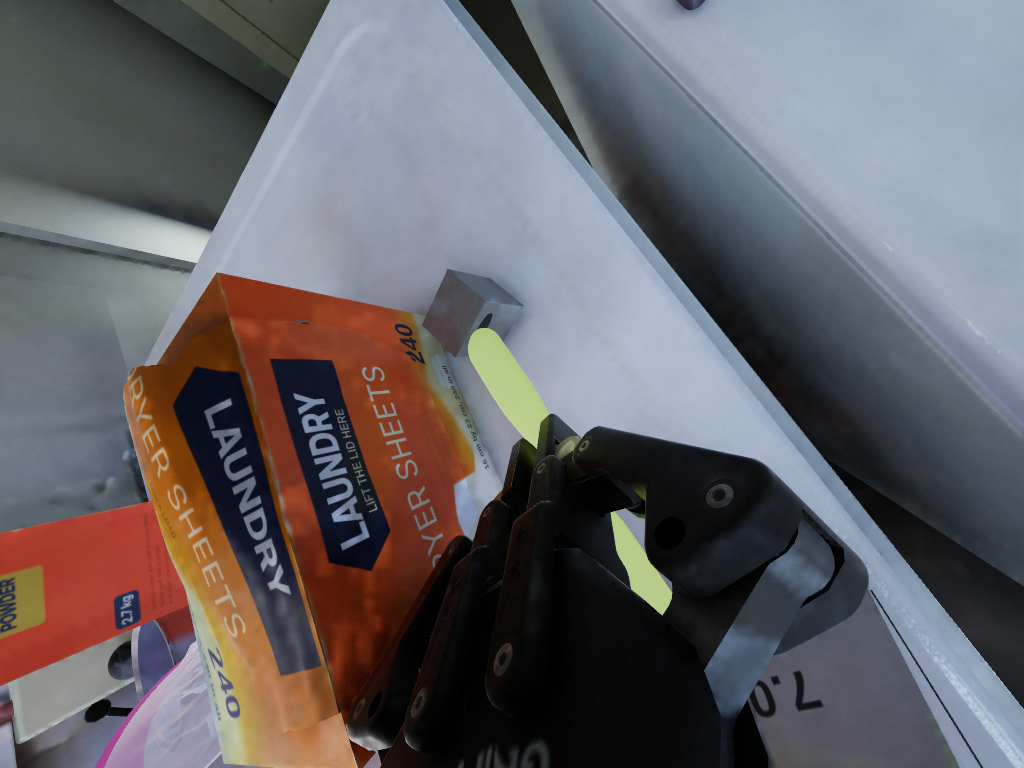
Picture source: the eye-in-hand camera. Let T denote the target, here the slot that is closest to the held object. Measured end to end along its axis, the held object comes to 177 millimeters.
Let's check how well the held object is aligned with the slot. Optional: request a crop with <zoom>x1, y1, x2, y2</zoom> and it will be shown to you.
<zoom>410, 260, 580, 430</zoom>
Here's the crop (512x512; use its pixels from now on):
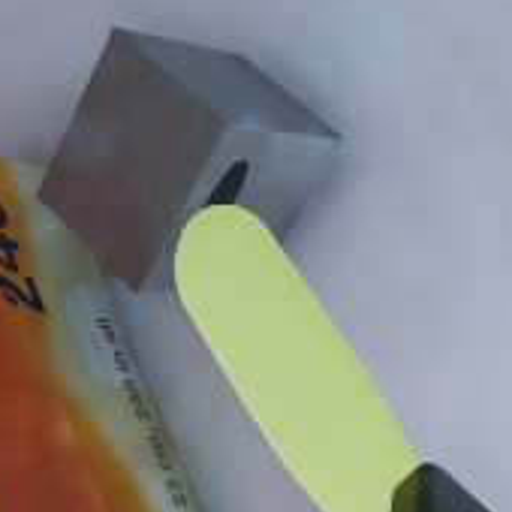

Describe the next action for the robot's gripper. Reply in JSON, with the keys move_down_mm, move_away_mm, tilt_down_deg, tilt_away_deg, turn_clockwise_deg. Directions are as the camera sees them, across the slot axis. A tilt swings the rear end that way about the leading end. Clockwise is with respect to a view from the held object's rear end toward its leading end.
{"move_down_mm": -3.3, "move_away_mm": 6.9, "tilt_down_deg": -13, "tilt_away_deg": -1, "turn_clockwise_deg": 0}
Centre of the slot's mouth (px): [214, 213]
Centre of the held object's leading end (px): [193, 219]
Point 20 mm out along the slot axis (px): [287, 279]
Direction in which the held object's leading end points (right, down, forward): [-0.52, -0.80, 0.31]
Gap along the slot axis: 2 mm
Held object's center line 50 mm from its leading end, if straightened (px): [395, 403]
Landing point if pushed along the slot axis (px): [187, 213]
